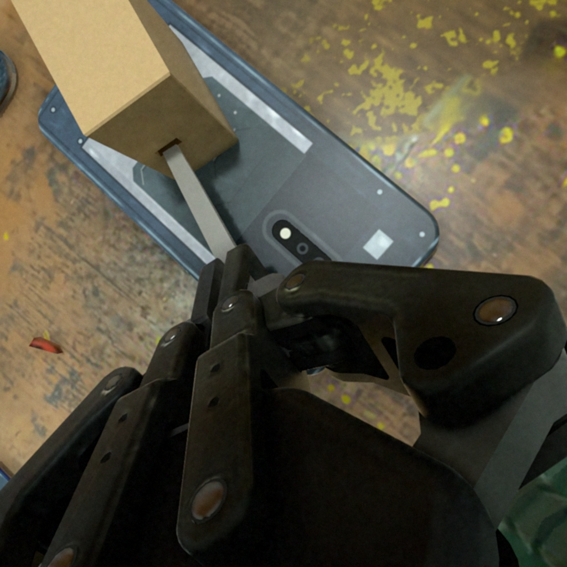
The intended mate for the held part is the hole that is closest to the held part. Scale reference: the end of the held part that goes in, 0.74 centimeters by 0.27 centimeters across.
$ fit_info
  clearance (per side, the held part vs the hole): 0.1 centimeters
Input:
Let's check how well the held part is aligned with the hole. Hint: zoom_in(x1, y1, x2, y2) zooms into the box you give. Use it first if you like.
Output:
zoom_in(120, 110, 240, 230)
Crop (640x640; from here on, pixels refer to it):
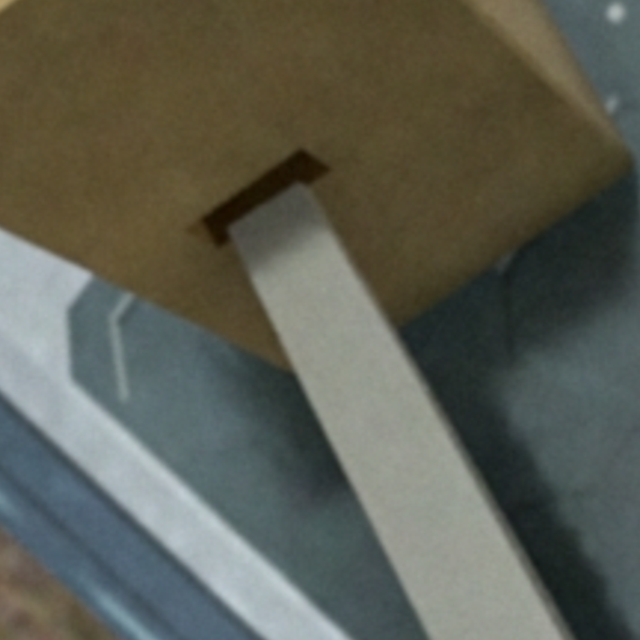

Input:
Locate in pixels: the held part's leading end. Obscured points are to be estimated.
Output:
x=268, y=208

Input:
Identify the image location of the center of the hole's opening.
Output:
x=258, y=199

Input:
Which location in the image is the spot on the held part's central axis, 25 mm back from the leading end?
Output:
x=451, y=544

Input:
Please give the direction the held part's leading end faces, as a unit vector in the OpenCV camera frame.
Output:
[-0.48, -0.88, 0.05]

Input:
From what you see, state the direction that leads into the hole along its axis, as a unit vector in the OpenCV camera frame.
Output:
[-0.49, -0.86, 0.10]

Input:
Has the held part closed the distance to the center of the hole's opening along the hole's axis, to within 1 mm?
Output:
Yes

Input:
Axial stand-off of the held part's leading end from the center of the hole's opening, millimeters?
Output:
0.6 mm

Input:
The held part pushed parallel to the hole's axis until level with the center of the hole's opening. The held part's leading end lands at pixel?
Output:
x=264, y=200

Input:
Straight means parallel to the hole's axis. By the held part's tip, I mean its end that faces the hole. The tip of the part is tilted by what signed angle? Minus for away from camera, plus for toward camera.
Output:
+3°

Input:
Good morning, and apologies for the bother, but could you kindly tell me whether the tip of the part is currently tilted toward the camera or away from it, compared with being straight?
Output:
Toward

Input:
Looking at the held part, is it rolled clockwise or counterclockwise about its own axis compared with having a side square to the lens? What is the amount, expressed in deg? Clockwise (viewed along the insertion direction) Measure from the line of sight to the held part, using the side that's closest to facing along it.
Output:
Counterclockwise, 14°

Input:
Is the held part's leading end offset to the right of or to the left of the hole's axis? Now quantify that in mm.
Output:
Right, 0.3 mm

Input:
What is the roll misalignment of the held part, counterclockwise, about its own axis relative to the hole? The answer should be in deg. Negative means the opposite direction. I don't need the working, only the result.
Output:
-1

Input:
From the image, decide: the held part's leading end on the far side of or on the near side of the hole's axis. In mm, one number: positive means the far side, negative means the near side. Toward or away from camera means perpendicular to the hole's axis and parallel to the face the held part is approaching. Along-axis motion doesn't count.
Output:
0.5
